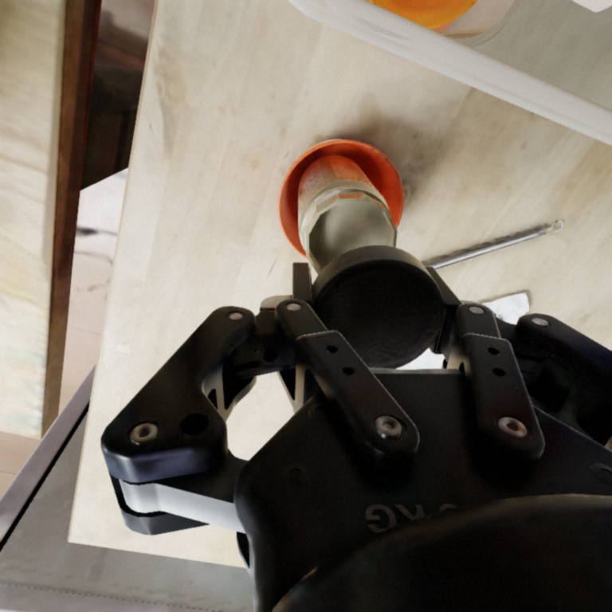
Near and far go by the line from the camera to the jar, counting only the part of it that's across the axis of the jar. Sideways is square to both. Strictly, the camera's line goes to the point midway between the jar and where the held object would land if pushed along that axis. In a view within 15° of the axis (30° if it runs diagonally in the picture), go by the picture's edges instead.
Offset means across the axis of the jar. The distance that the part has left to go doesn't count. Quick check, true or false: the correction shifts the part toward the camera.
True
